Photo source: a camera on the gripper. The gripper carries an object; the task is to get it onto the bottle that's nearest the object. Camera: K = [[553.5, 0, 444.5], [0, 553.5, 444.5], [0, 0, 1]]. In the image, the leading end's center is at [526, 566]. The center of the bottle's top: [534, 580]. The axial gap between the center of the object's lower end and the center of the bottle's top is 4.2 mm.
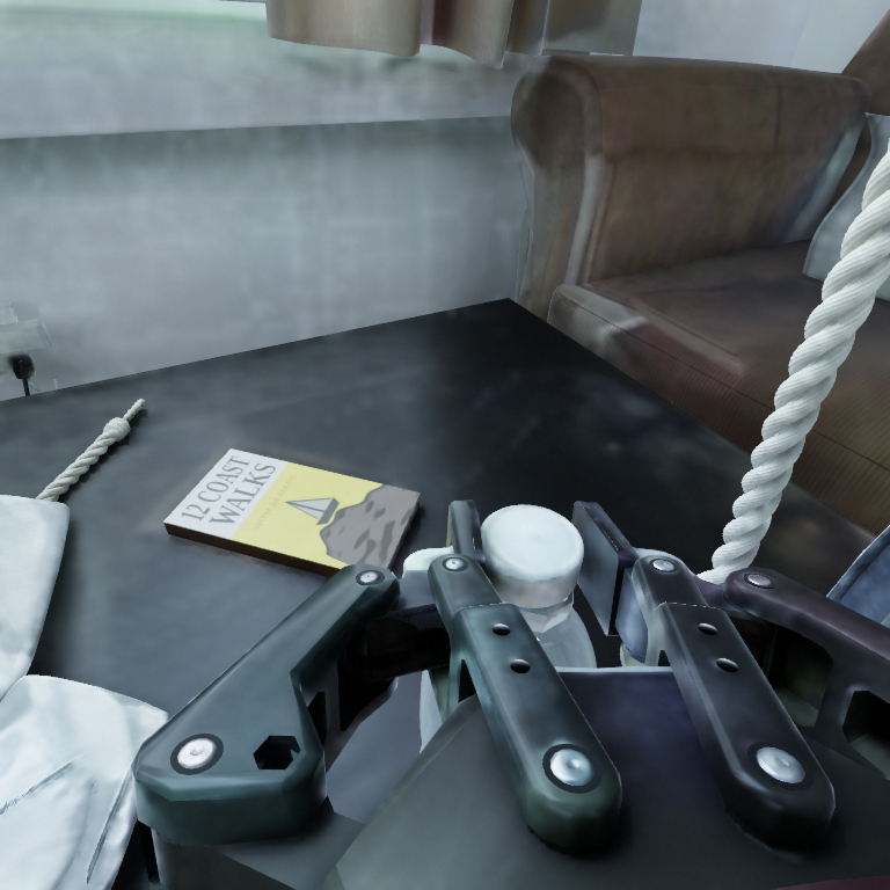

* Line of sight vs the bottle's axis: 39 degrees

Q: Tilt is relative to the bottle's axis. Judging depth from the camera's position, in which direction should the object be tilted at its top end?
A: Toward the camera's position
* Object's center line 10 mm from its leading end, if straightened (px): [531, 543]
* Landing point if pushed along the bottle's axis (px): [524, 576]

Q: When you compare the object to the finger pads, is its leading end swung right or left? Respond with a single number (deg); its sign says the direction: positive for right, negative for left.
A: 1
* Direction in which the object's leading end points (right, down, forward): [-0.03, 0.81, 0.59]
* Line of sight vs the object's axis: 42 degrees
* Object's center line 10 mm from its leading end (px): [530, 542]
